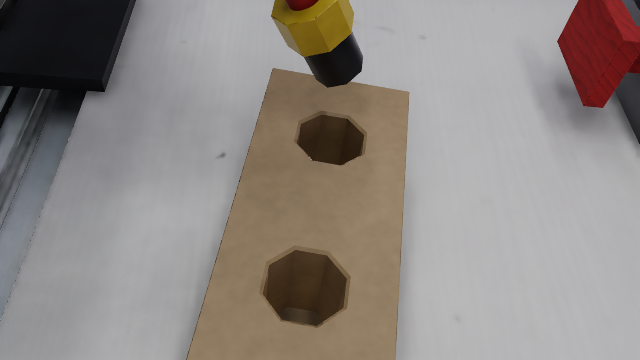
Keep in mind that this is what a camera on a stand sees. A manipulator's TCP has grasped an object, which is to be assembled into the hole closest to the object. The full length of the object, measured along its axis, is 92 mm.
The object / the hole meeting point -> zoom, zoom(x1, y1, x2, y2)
zoom(240, 0, 520, 280)
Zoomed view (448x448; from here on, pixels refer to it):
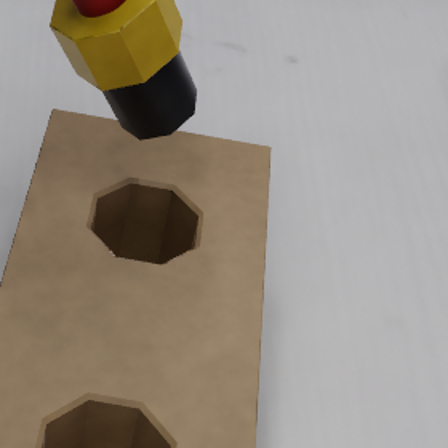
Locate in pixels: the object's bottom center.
[159, 109]
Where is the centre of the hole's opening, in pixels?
[145, 219]
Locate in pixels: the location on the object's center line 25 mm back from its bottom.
[114, 17]
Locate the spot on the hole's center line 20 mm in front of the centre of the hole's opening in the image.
[157, 154]
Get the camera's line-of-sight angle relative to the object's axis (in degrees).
49°
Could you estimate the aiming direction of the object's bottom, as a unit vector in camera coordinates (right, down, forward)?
[0.37, 0.54, 0.75]
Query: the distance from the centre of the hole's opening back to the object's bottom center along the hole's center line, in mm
29.1 mm
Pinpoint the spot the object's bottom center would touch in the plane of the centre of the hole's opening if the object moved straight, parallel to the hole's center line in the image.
[142, 208]
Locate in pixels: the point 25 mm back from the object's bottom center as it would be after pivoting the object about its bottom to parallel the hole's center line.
[177, 4]
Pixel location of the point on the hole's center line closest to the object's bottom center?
[163, 121]
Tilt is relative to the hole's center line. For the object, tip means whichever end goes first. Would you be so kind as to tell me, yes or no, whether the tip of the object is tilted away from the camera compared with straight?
Yes
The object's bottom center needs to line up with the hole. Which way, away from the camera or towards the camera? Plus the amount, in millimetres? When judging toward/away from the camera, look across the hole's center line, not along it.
towards, 3.4 mm
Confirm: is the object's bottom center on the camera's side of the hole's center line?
no
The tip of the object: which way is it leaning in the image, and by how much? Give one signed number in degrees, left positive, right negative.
-27°
